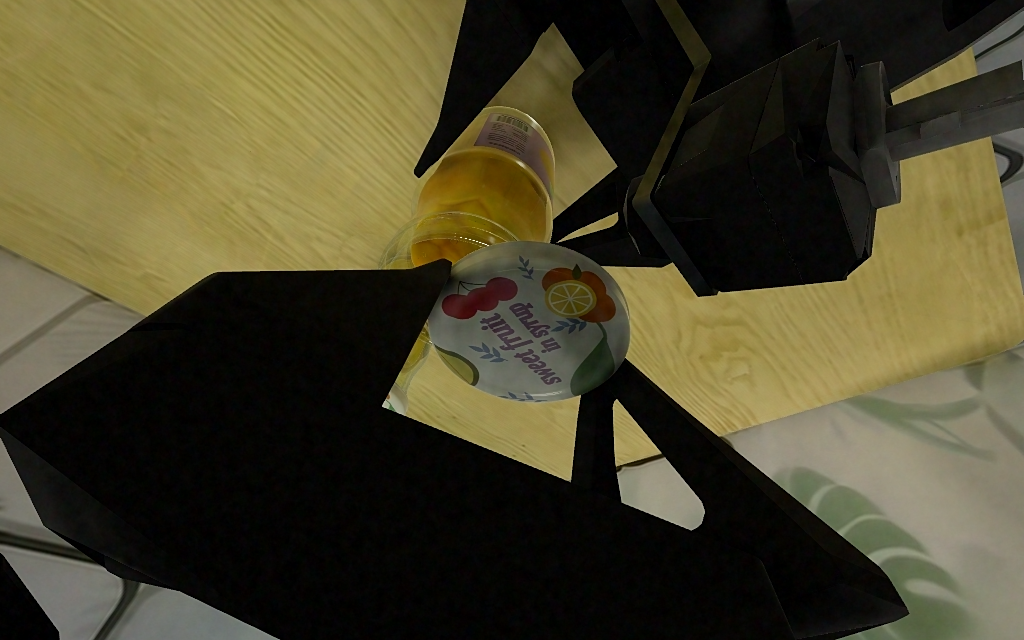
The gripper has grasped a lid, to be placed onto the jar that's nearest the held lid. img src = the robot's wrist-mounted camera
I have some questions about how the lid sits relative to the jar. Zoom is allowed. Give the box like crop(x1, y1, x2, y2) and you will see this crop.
crop(230, 10, 860, 640)
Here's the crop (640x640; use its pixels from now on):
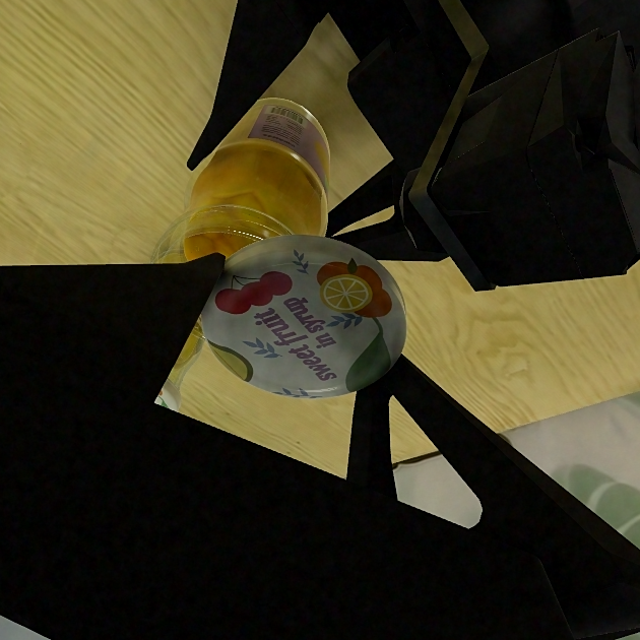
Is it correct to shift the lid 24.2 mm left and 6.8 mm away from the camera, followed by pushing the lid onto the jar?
Yes. It's already straight, so go ahead.
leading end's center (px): (303, 320)
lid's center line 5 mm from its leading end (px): (301, 332)
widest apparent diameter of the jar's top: 166 px
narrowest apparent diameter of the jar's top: 119 px
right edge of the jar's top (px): (308, 314)
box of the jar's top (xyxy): [148, 226, 309, 350]
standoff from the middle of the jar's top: 10.4 mm
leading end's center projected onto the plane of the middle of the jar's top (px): (305, 297)
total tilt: 1°
